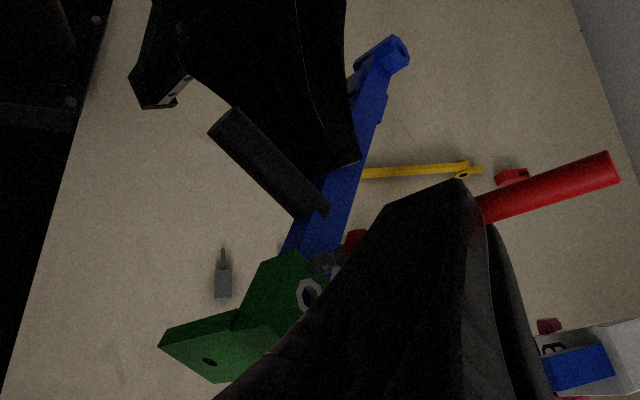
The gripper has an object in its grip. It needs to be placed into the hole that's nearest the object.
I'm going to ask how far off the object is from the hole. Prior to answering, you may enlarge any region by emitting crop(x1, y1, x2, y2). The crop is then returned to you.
crop(260, 230, 370, 340)
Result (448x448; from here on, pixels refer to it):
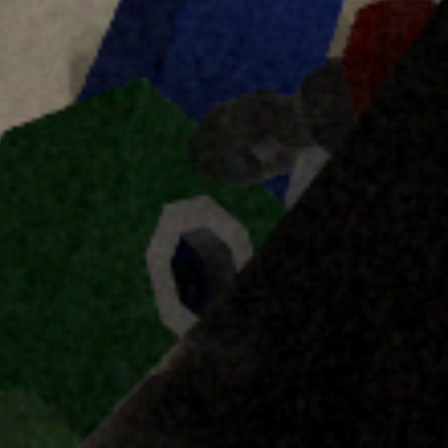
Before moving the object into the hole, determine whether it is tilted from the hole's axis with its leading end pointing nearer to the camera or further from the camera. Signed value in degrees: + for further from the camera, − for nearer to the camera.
0
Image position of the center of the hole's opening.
(205, 274)
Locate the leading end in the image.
(199, 155)
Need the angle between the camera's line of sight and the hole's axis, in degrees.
47°
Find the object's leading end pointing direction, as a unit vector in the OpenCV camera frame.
[-0.72, 0.33, 0.61]
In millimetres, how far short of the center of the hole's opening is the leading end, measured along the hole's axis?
3.0 mm
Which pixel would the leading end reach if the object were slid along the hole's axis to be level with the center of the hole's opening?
(170, 165)
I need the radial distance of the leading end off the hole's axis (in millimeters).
8.2 mm
